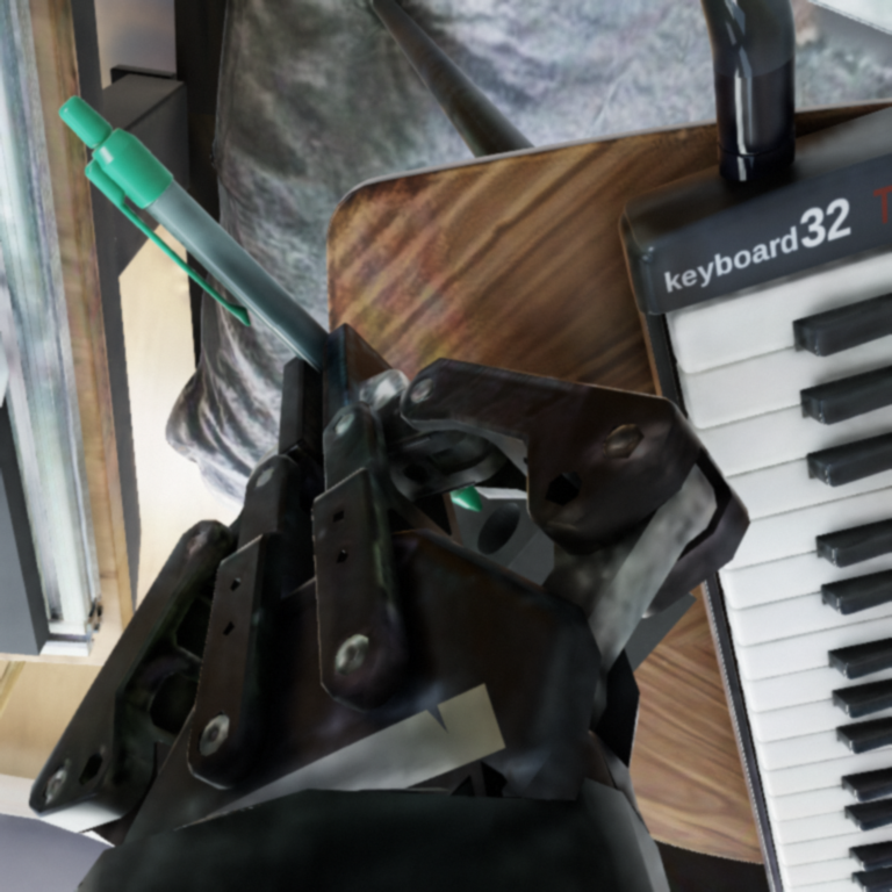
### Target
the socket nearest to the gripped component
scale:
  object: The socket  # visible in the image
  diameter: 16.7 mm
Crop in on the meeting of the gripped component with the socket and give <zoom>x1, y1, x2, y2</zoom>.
<zoom>410, 450, 560, 600</zoom>
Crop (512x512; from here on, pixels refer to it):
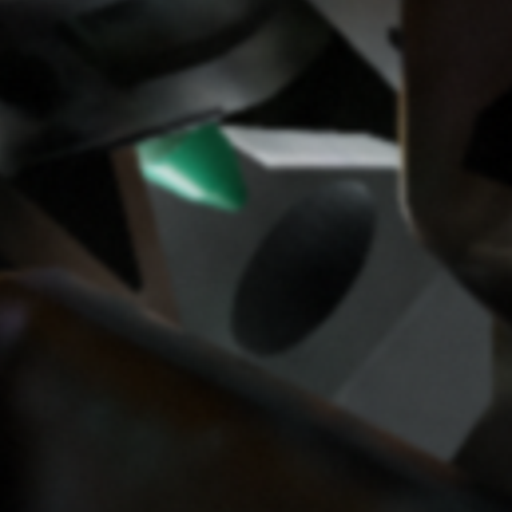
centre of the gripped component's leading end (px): (239, 201)
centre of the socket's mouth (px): (302, 267)
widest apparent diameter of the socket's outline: 205 px
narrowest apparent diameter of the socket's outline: 100 px
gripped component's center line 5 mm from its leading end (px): (205, 168)
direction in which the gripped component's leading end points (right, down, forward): [0.58, 0.59, 0.55]
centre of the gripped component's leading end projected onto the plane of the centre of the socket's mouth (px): (266, 221)

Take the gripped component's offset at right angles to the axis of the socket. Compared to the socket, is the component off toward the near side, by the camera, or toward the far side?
Toward the far side, 9.6 mm.

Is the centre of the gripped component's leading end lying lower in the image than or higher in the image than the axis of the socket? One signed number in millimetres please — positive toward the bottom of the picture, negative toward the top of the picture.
-1.4

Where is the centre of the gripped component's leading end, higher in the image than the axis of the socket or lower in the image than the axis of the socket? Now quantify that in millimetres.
1.4 mm higher

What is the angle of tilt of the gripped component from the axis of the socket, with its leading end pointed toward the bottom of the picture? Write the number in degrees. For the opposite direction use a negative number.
6

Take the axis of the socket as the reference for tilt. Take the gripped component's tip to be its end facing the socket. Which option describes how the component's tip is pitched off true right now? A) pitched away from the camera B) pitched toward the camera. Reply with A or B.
A

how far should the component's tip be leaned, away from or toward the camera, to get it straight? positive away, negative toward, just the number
-12°
